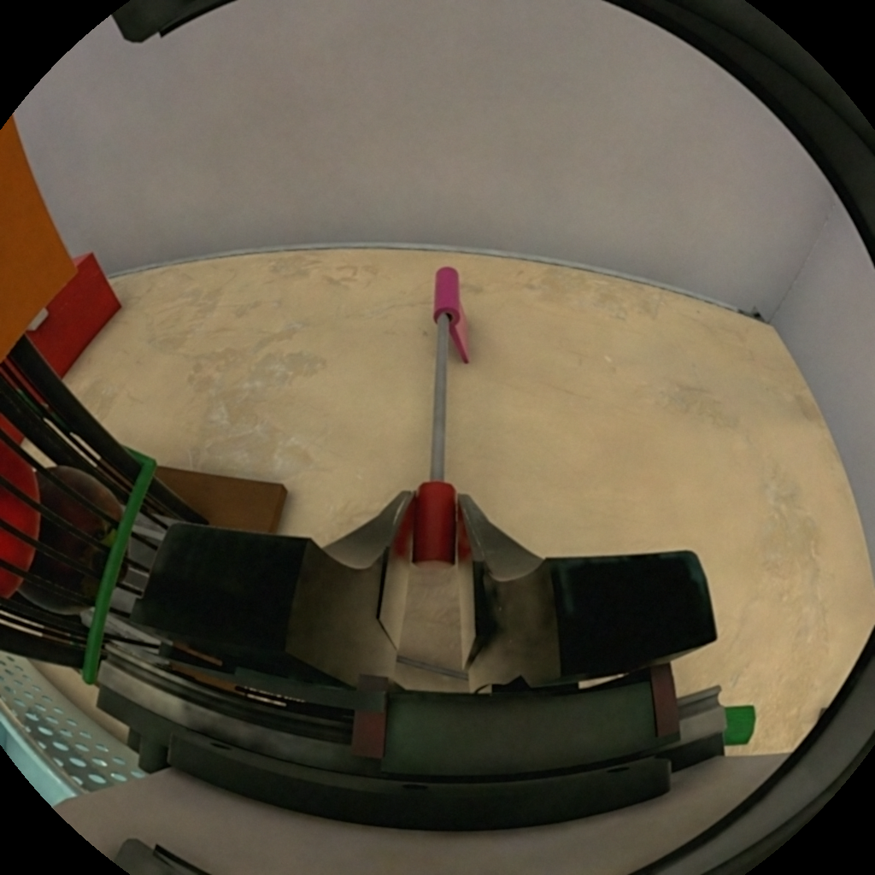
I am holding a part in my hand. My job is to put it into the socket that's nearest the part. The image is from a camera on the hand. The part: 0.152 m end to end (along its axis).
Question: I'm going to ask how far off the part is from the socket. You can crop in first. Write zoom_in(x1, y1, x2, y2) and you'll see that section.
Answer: zoom_in(400, 260, 500, 360)
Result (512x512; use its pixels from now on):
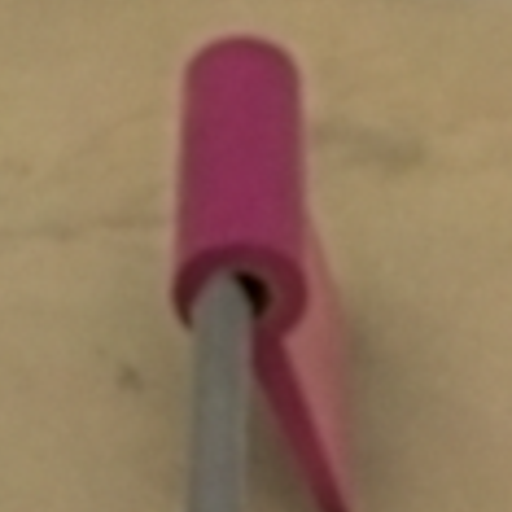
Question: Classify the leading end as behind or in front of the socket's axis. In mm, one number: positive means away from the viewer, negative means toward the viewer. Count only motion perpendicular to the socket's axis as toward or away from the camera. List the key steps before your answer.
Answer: Leading end at (222,277), socket at (240,296)
Gap along the axis ≈ 1.4 mm
Pushed straight in, it lands at (223,270)
Its miss has a component of 26.0 px toward the viewer
Scale that way ≈ 6.38 px/mm
Offset = 26.0 / 6.38 = 4.1 mm
So: -4.1
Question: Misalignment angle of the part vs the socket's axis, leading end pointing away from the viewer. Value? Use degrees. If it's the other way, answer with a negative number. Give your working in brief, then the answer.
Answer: Leading end at (222,277)
30 mm back along its center line: (216,439)
If it were straight, that would be at (219,438)
The difference has a component of 1.4 px away from the viewer
At about 6.69 px/mm, that's 1.4 / 6.69 = 0.2 mm
Its rear end leans asin(0.2 / 30) = 0° that way
So: 0
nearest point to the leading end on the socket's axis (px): (240,303)
